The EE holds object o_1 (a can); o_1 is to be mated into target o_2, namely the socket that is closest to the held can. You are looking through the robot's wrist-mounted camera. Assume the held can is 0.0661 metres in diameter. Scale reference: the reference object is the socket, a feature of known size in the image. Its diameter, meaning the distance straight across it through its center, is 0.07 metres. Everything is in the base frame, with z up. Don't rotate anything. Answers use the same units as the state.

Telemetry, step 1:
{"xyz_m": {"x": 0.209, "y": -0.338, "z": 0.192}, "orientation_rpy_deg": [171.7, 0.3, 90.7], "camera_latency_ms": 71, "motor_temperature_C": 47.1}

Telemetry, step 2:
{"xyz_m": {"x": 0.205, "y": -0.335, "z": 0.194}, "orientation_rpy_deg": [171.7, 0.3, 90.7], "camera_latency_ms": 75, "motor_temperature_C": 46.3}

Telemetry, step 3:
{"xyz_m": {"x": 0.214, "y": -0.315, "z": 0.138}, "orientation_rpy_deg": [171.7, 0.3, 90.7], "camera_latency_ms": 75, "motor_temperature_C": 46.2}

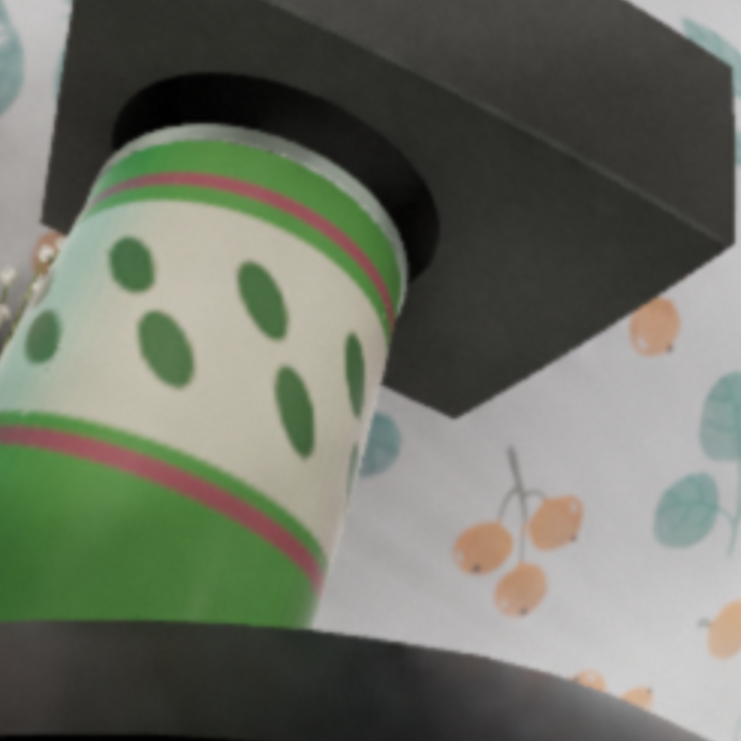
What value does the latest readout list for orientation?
[171.7, 0.3, 90.7]

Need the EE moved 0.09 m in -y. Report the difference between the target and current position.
{"x": 0.000, "y": -0.090, "z": 0.000}

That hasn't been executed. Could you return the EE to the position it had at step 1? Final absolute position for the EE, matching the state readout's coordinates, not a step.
{"x": 0.209, "y": -0.338, "z": 0.192}
